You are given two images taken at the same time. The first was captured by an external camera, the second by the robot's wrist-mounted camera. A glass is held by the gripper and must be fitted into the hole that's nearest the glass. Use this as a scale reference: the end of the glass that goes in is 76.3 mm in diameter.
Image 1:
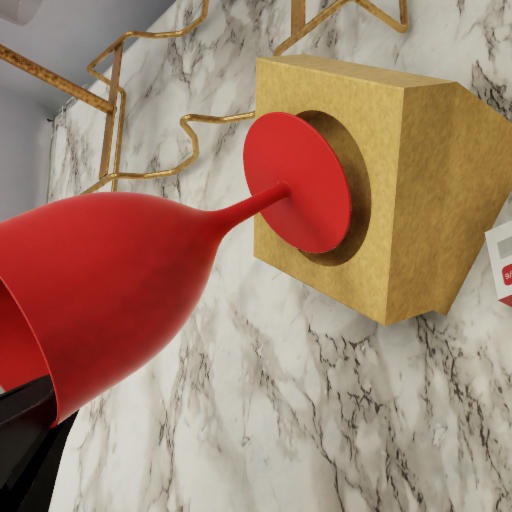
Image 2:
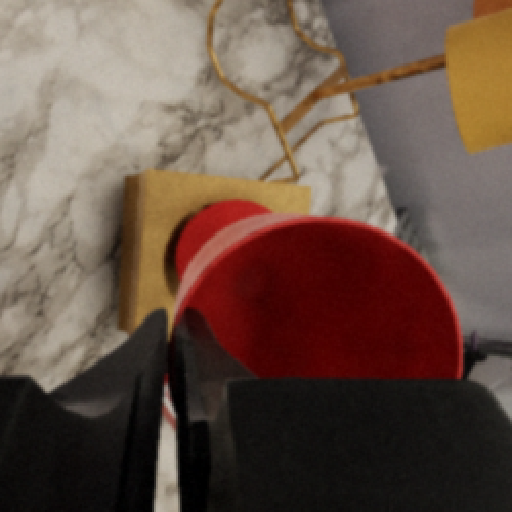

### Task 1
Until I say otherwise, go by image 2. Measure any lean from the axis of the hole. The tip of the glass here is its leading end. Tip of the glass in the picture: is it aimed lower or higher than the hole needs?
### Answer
higher
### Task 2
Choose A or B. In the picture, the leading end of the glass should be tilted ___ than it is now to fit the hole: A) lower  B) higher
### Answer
A
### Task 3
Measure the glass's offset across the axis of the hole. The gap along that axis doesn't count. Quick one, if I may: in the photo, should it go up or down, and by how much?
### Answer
Down, 5 mm
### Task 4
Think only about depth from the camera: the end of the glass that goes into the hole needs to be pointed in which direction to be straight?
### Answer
Toward the camera
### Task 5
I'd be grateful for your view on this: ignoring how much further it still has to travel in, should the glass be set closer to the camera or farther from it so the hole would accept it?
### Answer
closer
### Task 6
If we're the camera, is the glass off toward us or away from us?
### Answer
away from us
